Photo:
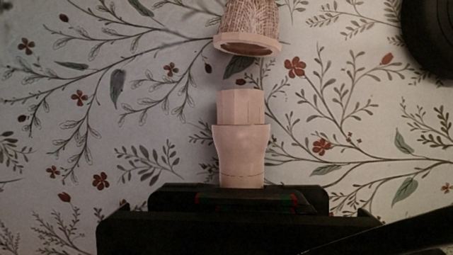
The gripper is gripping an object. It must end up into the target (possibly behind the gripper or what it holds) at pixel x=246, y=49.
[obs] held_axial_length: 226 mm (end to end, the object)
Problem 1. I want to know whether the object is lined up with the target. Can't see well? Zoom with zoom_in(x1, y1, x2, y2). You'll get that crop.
zoom_in(160, 30, 380, 250)
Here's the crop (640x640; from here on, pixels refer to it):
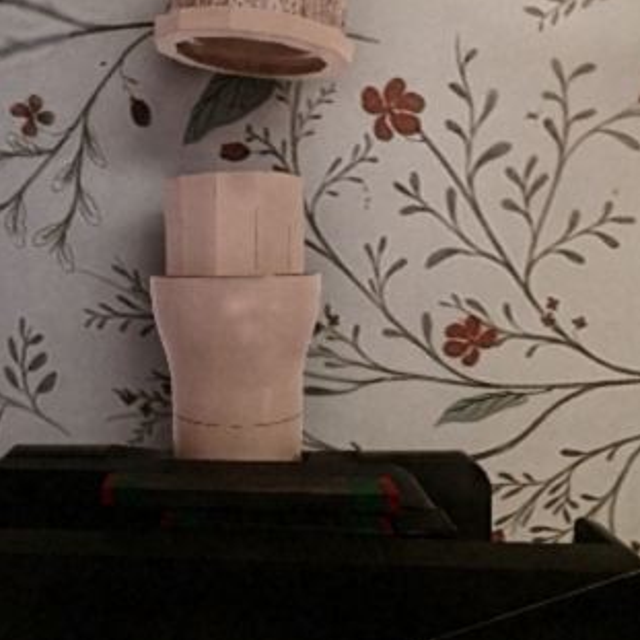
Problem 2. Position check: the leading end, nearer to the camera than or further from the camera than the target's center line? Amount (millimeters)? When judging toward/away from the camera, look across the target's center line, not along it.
Can't tell exactly from this view: somewhere between 4.0 mm nearer and 6.0 mm further. A closer look or another angle would help.
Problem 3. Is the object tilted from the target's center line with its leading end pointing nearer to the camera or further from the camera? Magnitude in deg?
further, 7°
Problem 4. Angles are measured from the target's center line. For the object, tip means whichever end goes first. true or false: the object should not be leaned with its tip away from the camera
true
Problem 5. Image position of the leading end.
x=233, y=181
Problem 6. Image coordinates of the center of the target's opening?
x=250, y=58
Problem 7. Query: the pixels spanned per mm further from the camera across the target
0.9
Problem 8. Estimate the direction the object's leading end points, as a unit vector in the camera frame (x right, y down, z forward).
[-0.02, -1.00, -0.04]
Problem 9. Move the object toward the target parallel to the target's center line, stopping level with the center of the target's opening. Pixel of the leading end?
x=250, y=57
